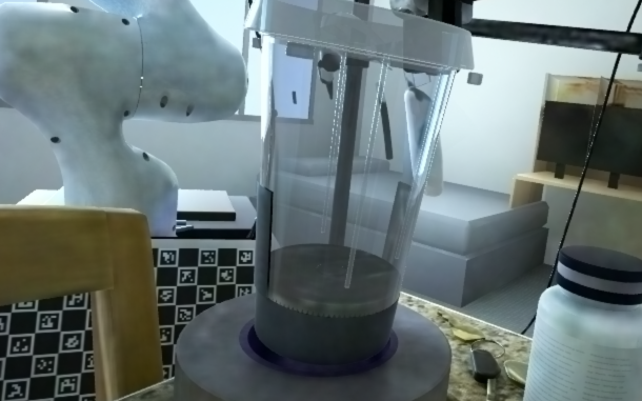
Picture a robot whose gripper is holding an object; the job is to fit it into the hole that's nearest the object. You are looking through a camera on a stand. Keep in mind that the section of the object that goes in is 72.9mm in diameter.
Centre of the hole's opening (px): (320, 335)
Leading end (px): (323, 326)
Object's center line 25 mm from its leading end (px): (329, 283)
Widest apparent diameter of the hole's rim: 143 px
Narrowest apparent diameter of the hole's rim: 65 px
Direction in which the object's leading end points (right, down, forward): [-0.16, 0.96, 0.22]
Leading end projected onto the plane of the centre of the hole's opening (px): (322, 337)
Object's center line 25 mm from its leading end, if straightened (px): (327, 281)
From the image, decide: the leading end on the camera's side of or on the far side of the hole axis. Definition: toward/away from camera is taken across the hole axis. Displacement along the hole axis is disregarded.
Camera's side
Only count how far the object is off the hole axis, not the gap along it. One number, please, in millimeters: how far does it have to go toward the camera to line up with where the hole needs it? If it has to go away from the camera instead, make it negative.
-2.9 mm
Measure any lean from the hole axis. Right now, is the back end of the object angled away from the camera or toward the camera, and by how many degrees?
Toward the camera, 5.2 degrees
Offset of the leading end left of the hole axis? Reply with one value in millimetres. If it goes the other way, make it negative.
-1.0
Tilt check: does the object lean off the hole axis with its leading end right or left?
Left
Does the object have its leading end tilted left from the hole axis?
Yes
